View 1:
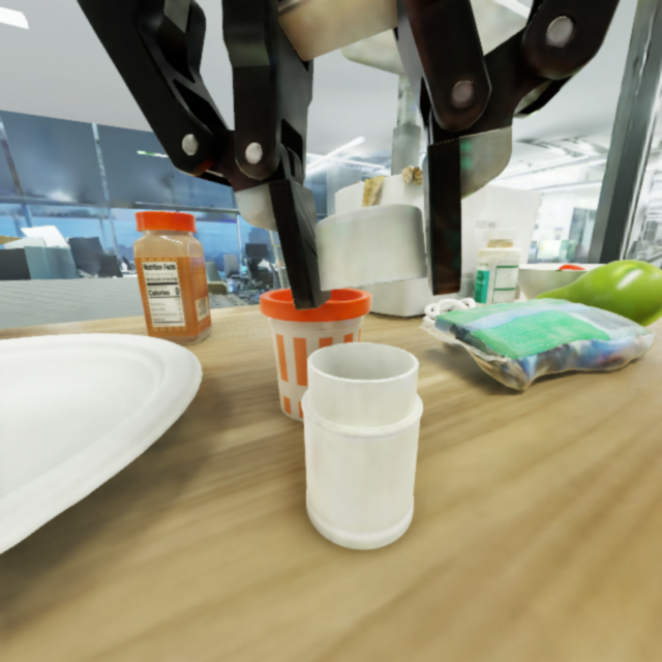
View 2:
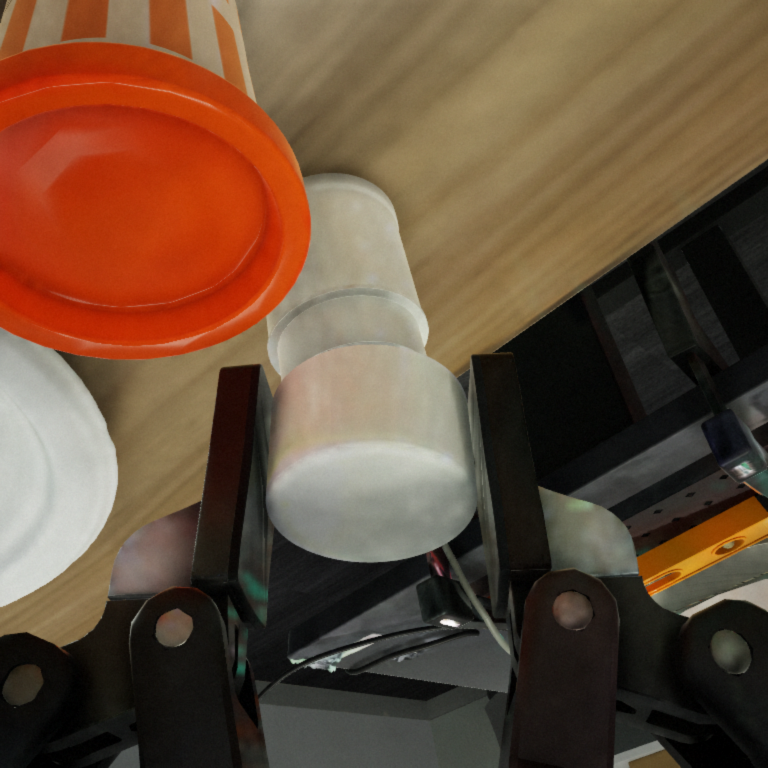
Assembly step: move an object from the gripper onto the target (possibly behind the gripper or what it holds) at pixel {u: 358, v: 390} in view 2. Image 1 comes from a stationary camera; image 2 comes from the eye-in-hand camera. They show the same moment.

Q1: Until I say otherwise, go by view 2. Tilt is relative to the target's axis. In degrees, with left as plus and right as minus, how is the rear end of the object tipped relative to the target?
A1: +7°

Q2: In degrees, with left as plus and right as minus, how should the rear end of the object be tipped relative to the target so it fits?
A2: -7°

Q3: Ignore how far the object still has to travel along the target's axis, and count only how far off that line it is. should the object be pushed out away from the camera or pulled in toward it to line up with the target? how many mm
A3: pushed out away from the camera, 17.9 mm

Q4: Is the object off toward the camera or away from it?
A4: toward

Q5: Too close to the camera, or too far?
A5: Too close.

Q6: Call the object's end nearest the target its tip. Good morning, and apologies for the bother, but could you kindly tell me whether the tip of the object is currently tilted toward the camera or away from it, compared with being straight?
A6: Away

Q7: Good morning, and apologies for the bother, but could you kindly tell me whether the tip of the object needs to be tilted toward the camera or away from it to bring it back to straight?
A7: Toward
